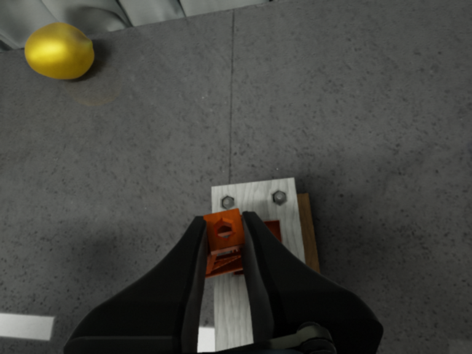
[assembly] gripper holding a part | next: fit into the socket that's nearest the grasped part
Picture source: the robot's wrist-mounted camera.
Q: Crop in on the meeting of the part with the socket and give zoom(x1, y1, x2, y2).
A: zoom(160, 160, 330, 330)
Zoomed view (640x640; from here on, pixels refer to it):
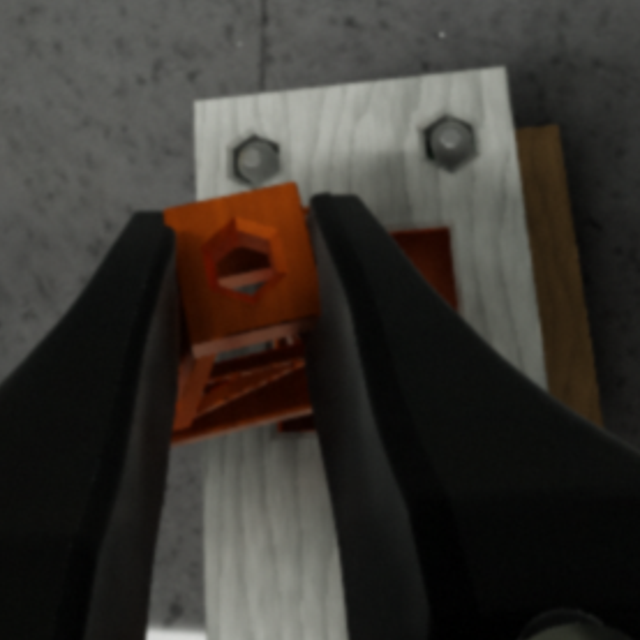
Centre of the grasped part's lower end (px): (242, 328)
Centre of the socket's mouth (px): (363, 327)
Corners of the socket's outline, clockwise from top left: (263, 237), (451, 222), (473, 427), (272, 436)
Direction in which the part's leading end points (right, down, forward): [-0.05, 0.45, 0.89]
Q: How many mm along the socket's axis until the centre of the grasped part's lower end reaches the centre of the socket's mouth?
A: Hard to tell from nearly end-on: about 2 to 19 mm. A look from the side would help.
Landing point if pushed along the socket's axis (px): (255, 330)
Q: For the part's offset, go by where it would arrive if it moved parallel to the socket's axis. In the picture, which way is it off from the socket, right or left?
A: left
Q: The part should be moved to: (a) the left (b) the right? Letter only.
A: b
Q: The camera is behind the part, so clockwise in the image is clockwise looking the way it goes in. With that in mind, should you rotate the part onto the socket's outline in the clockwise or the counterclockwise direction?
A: Rotate it in the clockwise direction.
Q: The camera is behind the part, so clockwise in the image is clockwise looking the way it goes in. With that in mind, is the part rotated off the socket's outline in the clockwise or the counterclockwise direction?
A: It's rotated off in the counterclockwise direction.
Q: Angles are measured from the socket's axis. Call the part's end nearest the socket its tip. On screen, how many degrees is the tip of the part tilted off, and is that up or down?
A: 8.6°, down
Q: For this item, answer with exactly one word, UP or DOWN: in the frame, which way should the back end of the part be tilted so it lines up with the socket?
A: DOWN
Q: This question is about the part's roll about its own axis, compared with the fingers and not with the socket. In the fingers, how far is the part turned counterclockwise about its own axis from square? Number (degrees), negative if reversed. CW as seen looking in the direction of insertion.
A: 11.5
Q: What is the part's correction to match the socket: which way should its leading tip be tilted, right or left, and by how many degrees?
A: Right, 14.3 degrees
